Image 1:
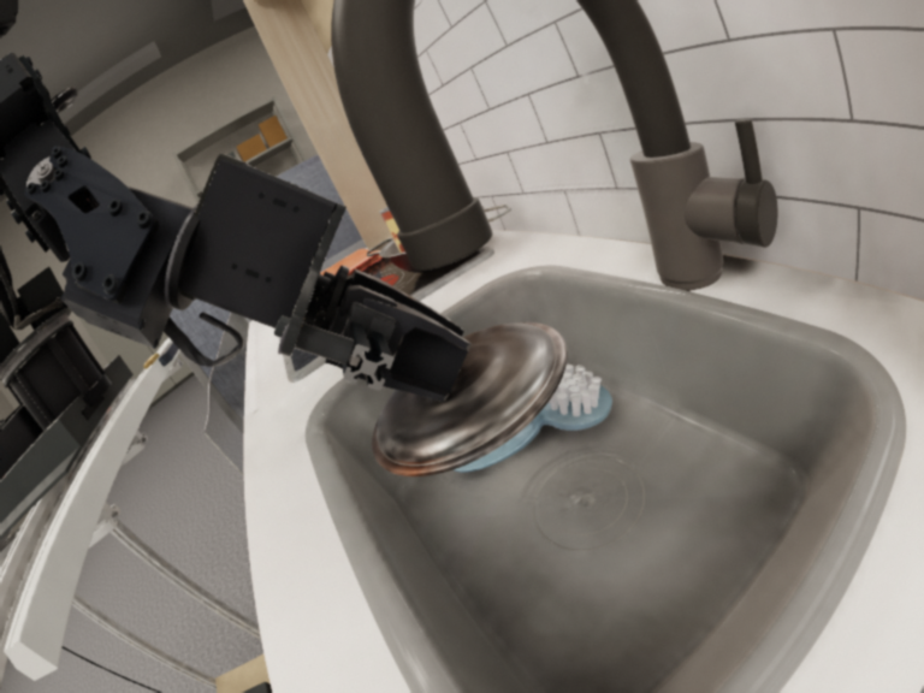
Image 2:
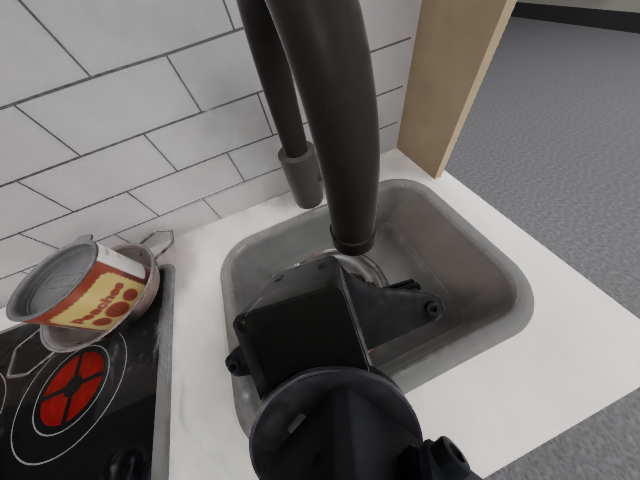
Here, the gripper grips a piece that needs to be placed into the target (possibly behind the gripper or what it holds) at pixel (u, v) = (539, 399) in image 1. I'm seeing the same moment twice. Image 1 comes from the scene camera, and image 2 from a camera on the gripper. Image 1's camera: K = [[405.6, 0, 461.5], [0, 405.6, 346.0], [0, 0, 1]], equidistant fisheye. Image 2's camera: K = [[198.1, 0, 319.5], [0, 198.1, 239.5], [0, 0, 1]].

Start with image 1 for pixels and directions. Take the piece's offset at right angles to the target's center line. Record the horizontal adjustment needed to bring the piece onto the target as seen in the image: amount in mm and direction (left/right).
25.8 mm right

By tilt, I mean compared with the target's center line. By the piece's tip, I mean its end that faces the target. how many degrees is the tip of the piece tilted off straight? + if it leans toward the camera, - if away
+5.3°

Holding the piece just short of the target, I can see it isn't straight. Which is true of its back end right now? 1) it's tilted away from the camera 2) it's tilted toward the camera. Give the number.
1

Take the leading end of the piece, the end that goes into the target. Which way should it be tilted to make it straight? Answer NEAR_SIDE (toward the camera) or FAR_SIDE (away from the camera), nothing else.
FAR_SIDE

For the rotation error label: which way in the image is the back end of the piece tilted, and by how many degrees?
Left, 5.8°

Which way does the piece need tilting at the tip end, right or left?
Left

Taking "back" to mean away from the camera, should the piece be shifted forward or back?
forward

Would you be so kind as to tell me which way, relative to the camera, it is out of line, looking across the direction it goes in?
Away from the camera
